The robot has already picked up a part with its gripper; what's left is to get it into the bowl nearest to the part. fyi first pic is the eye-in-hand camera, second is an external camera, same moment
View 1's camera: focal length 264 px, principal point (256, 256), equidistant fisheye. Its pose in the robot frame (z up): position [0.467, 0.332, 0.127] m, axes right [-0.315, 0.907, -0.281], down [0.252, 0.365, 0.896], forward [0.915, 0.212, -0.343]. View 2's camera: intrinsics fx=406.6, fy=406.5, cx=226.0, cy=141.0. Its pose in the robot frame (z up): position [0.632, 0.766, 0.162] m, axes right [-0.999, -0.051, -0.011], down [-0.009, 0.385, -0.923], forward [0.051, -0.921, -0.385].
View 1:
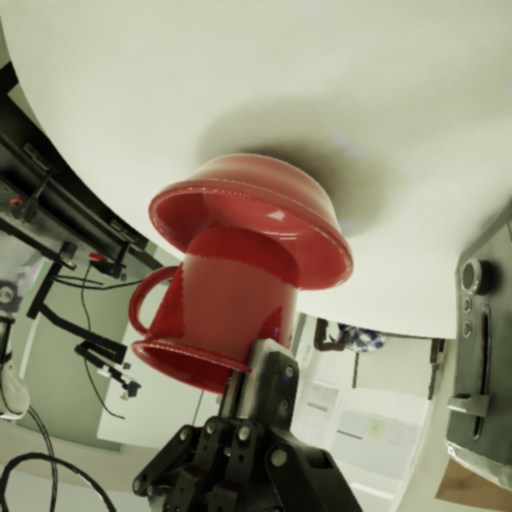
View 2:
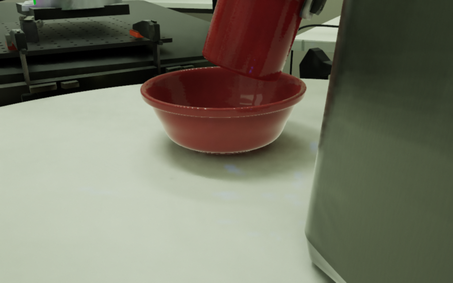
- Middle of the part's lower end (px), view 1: (243, 266)
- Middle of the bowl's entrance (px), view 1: (246, 254)
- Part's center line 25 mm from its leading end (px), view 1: (234, 296)
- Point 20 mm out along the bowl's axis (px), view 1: (238, 277)
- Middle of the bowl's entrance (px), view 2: (223, 83)
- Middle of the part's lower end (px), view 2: (239, 68)
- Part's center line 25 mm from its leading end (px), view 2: (248, 43)
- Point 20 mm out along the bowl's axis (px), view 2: (223, 63)
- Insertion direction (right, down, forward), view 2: [0.01, 0.92, 0.39]
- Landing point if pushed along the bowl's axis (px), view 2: (239, 83)
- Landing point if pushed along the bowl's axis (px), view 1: (249, 247)
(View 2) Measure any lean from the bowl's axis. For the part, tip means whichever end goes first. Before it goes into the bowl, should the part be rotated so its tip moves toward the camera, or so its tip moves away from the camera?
It should be rotated so its tip moves away from the camera.
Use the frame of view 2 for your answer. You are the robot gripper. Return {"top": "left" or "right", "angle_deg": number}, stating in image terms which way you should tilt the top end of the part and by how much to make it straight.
{"top": "left", "angle_deg": 19.0}
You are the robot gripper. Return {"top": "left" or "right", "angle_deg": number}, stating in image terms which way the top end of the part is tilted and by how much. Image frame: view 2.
{"top": "right", "angle_deg": 19.0}
